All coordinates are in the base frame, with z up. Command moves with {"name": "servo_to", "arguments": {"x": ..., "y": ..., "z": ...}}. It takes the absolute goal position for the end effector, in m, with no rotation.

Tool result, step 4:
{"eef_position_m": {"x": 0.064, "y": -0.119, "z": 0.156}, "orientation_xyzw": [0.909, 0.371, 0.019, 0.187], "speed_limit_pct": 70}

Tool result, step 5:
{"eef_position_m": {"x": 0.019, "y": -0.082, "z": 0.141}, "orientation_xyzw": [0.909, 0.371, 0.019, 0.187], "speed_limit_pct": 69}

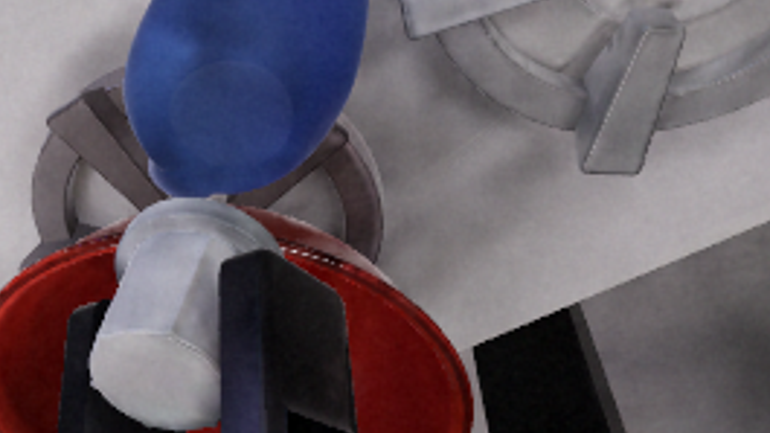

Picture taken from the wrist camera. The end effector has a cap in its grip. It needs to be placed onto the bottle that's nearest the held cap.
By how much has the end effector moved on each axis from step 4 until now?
{"x": -0.045, "y": 0.037, "z": -0.015}

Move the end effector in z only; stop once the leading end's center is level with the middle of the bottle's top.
{"name": "servo_to", "arguments": {"x": 0.019, "y": -0.082, "z": 0.108}}

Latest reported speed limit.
69%
